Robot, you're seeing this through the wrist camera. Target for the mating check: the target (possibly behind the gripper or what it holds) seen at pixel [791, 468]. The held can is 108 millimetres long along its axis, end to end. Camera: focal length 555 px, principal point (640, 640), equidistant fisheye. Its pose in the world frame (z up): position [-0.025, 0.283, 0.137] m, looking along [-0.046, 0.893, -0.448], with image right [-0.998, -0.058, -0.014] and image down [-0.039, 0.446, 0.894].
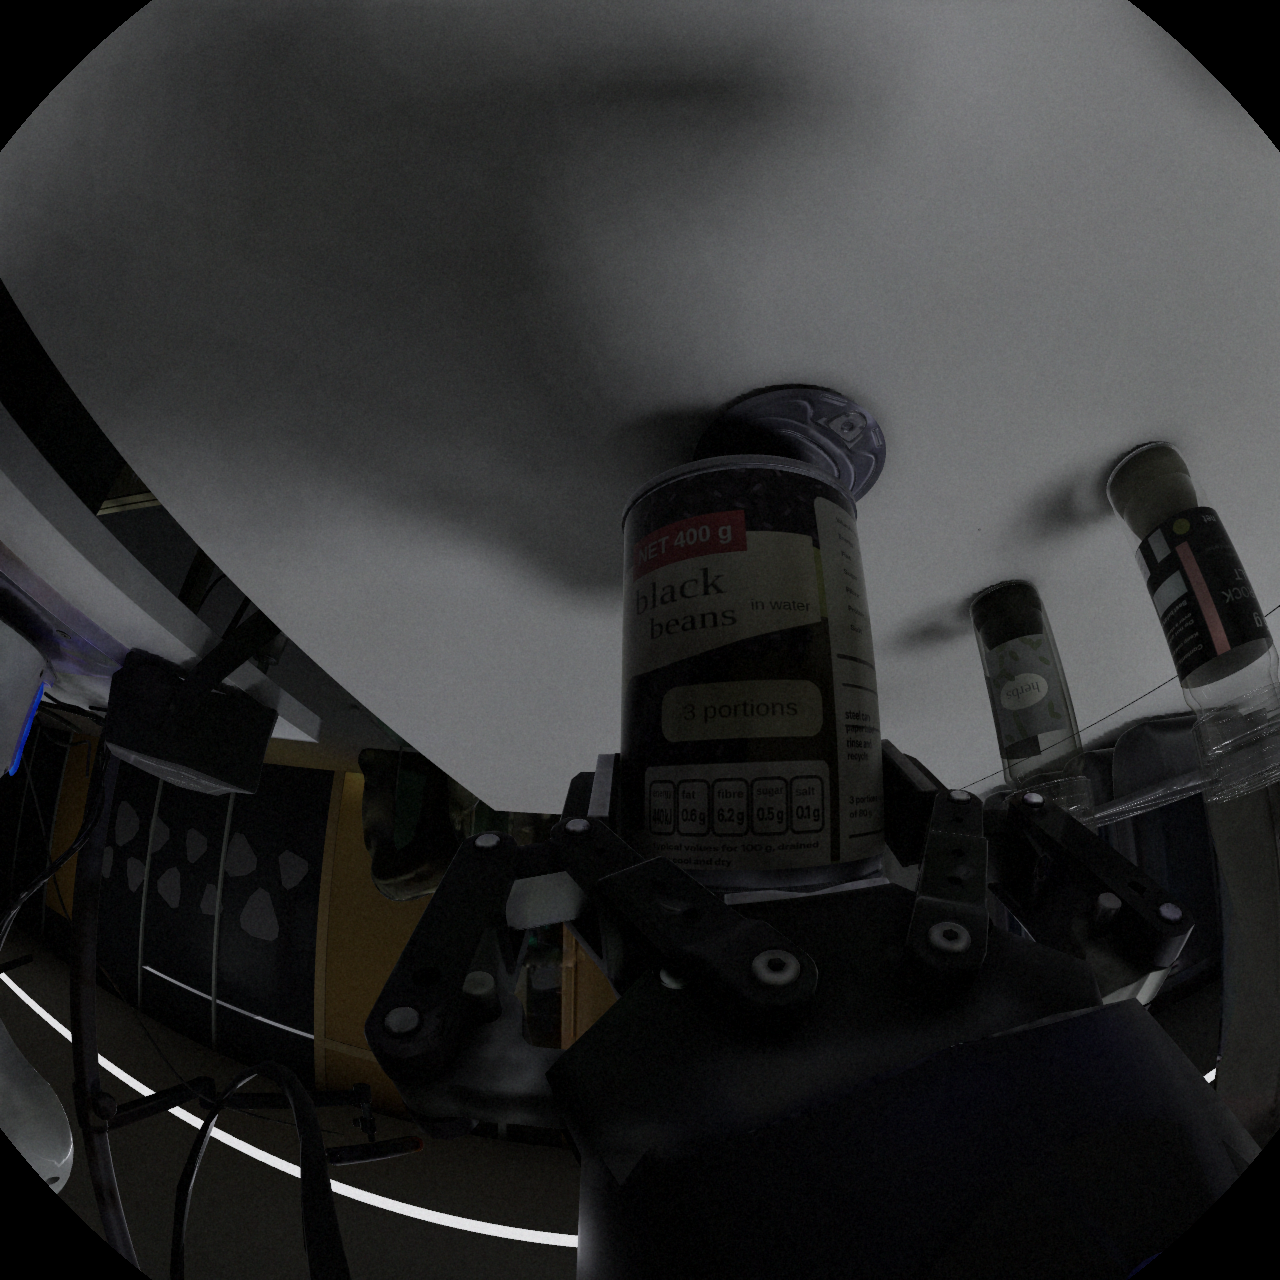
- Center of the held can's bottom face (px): (739, 521)
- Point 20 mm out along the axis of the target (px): (800, 513)
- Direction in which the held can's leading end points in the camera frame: [0.01, -0.96, 0.29]
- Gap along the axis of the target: 21 mm
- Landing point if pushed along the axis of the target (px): (733, 473)
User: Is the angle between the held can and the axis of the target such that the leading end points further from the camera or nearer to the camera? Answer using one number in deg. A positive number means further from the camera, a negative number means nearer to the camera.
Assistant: -10
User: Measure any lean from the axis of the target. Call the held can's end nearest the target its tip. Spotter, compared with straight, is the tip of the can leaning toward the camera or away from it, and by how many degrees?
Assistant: Toward the camera, 10°
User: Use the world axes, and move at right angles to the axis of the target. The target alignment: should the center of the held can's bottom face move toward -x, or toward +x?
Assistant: -x
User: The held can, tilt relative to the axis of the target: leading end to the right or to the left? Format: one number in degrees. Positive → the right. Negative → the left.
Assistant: 2
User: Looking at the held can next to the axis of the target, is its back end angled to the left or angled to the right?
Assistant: Left
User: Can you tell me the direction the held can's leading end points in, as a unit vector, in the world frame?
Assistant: [0.02, -0.17, -0.98]
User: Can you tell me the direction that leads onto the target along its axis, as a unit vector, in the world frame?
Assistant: [0.00, 0.00, -1.00]
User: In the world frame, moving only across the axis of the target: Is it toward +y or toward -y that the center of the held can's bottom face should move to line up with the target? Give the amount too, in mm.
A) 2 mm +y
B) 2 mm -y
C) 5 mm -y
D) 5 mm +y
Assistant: C
